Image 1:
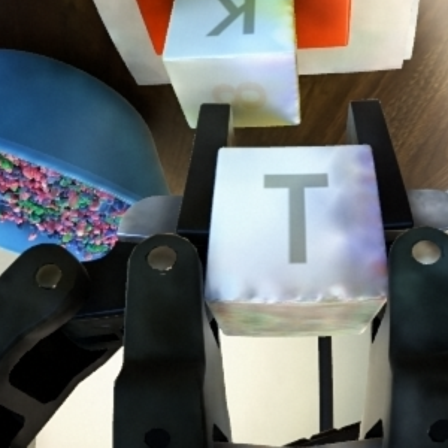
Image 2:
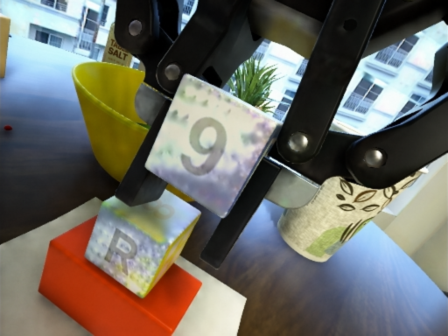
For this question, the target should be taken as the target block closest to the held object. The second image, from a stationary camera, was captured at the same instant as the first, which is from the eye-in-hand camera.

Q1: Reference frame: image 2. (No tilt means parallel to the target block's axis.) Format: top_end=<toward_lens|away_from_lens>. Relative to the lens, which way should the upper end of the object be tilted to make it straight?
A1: top_end=toward_lens
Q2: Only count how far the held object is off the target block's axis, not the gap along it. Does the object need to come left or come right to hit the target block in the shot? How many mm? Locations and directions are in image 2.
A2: Left, 11.1 mm
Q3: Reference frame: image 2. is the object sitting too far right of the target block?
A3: yes
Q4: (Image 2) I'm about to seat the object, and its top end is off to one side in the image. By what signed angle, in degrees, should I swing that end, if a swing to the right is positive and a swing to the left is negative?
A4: -1.8°
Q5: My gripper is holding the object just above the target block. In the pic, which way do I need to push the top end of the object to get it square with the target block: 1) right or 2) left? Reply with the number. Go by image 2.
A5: 2
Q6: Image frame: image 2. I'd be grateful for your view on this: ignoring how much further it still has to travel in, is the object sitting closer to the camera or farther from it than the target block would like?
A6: closer
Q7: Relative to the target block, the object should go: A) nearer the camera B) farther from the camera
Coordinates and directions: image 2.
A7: B
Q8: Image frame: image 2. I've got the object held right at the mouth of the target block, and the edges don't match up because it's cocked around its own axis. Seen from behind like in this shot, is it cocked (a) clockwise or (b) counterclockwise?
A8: a
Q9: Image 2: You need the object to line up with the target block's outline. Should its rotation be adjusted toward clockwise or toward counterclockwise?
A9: It should be adjusted toward counterclockwise.
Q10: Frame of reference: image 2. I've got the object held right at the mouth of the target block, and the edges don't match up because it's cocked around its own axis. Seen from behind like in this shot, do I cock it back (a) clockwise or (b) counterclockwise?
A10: b
